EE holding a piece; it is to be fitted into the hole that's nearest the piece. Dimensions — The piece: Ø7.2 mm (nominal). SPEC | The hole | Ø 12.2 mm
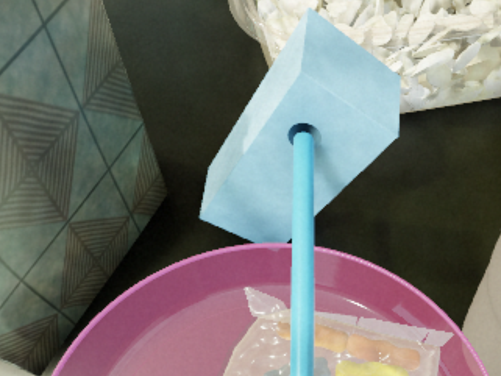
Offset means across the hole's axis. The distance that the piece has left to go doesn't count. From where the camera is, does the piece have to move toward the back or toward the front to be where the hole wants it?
back
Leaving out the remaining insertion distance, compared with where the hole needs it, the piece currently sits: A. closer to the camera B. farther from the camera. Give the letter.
A
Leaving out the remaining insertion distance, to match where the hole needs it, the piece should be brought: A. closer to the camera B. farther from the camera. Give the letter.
B
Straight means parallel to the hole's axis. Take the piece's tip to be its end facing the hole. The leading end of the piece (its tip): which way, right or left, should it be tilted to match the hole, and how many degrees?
Right, 5°
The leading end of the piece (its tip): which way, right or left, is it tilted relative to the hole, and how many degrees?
Left, 5°
